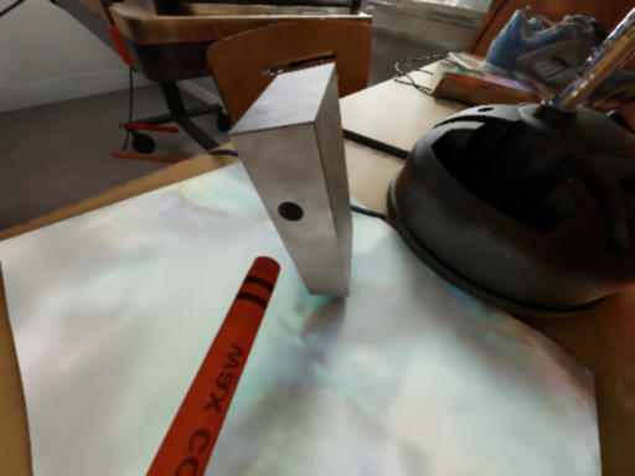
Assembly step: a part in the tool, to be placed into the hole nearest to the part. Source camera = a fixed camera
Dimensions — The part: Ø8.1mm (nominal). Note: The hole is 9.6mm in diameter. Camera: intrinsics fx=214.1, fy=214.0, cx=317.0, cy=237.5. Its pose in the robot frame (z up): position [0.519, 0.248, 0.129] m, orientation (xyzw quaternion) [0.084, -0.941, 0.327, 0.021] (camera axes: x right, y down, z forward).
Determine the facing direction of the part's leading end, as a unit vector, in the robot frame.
[-0.06, -1.00, -0.07]
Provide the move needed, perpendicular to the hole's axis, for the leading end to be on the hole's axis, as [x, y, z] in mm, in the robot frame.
[-0.8, 0.0, -3.8]
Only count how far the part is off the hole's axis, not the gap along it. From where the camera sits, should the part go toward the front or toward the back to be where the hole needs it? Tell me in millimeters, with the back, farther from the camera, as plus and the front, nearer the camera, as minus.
+3.5 mm
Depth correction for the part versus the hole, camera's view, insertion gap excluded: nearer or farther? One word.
farther
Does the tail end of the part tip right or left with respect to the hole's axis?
Left
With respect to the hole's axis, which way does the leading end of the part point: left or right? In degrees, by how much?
4 degrees right
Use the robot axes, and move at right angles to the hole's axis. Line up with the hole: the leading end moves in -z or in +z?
-z
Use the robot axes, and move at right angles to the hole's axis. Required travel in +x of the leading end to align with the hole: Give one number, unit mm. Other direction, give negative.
-0.8
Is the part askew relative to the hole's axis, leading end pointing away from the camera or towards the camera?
Away
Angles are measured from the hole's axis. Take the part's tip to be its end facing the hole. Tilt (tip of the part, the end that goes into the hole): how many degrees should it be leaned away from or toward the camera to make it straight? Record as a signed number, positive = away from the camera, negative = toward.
-3°
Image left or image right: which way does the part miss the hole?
Image left
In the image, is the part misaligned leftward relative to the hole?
Yes
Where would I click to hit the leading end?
(268, 263)
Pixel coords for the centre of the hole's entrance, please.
(290, 212)
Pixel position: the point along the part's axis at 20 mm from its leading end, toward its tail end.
(236, 336)
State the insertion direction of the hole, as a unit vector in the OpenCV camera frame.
[0.14, -0.77, 0.62]
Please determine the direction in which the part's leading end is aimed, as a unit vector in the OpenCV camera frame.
[0.20, -0.72, 0.67]
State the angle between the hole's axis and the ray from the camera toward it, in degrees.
47
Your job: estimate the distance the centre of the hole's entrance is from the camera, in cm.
8.0 cm
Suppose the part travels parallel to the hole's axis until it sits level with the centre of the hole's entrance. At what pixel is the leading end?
(288, 204)
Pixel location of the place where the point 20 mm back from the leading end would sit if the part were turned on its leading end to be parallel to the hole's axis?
(242, 339)
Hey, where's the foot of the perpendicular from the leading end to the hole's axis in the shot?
(272, 271)
